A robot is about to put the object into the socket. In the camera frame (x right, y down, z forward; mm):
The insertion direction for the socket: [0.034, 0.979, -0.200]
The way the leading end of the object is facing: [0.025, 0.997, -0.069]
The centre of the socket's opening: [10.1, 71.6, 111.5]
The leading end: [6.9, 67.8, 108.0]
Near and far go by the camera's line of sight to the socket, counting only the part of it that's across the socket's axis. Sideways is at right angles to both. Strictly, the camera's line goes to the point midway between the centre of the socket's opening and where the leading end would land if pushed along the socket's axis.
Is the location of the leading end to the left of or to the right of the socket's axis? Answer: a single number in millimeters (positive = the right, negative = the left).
-3

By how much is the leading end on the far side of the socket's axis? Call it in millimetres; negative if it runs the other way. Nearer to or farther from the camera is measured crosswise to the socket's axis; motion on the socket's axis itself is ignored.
-4

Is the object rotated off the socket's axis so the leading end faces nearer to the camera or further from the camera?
further

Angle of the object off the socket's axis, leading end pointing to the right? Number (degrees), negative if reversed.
-1
